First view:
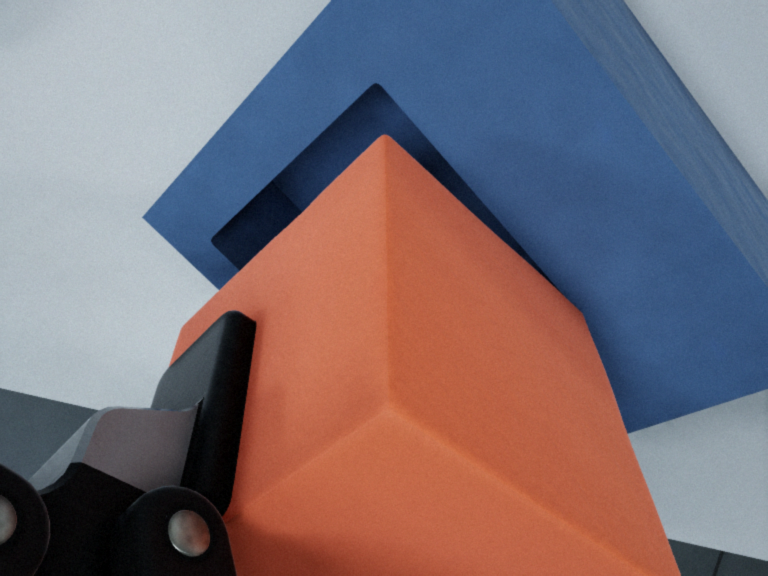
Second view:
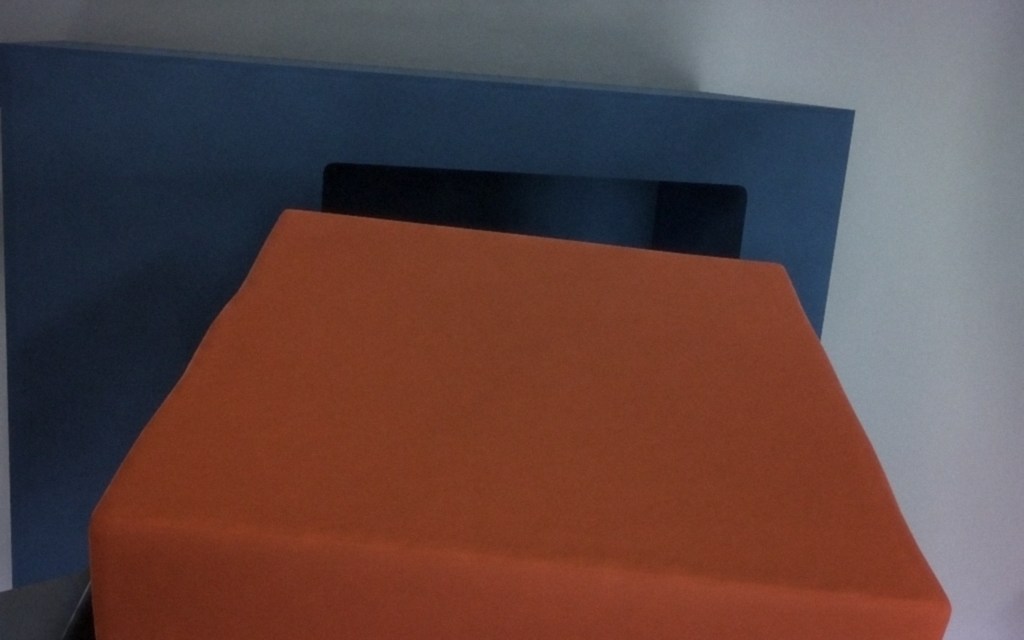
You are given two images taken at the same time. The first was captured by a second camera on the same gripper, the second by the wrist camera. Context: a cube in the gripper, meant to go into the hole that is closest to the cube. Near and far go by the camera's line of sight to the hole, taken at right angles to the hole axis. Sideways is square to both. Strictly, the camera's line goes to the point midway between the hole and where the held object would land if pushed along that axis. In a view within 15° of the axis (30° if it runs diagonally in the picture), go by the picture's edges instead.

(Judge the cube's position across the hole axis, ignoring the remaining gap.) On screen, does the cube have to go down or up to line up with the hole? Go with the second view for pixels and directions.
Up
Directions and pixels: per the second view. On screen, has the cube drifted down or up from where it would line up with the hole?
Down
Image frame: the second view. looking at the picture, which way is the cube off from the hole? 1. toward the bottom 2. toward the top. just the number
1
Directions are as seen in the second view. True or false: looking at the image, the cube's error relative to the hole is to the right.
False
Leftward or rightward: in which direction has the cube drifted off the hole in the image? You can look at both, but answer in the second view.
Leftward
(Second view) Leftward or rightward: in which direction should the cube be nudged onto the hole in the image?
Rightward
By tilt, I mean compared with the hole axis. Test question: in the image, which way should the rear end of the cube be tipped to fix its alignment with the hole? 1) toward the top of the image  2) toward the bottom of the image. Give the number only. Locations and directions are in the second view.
1
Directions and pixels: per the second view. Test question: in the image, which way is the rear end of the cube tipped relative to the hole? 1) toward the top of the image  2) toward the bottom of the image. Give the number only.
2
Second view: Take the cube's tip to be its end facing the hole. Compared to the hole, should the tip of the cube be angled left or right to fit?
Left.
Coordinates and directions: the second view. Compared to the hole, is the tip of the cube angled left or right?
Right.
